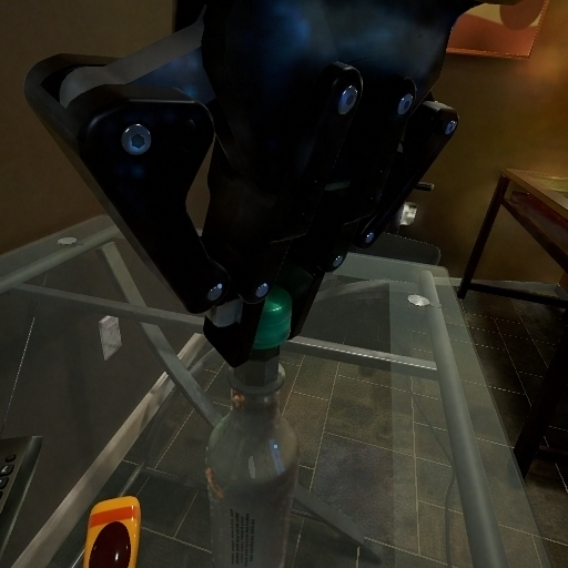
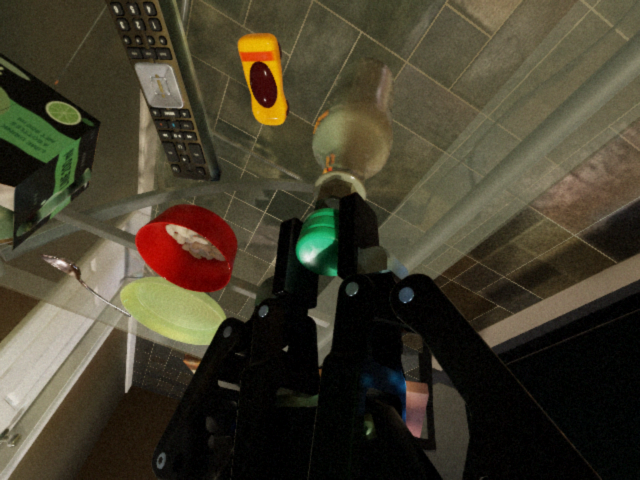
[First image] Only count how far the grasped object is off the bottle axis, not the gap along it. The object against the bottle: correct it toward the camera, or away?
away
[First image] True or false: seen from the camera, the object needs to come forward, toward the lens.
False
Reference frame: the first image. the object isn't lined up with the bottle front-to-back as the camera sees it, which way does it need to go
back, away from the camera
